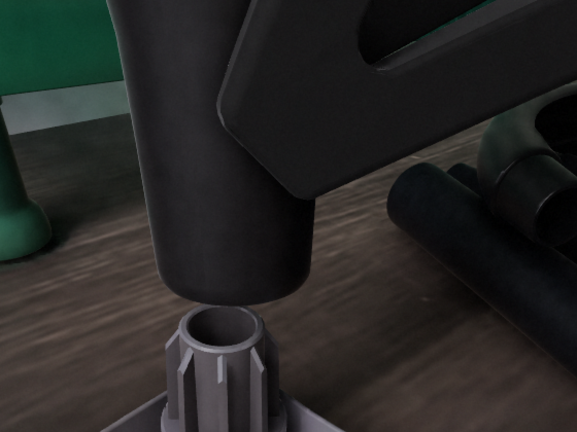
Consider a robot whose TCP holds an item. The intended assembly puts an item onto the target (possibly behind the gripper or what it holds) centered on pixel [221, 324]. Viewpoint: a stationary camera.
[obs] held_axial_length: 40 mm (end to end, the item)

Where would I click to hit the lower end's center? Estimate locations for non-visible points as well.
(235, 276)
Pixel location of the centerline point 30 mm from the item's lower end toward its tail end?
(225, 46)
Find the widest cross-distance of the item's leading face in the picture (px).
151 px
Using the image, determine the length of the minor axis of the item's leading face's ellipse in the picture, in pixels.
61 px
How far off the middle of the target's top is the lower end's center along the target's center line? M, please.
0.011 m
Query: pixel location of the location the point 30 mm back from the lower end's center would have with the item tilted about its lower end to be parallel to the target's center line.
(230, 52)
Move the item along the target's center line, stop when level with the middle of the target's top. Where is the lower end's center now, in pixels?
(237, 333)
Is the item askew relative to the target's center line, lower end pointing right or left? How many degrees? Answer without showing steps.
Right, 1 degree
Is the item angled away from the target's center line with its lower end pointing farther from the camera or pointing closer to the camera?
Closer
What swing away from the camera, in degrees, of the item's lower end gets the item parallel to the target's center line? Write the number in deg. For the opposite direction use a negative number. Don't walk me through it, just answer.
8
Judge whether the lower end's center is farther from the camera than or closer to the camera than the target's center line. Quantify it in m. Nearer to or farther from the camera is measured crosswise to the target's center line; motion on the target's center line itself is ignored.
Closer, 0.003 m
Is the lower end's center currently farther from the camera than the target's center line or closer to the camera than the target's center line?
Closer
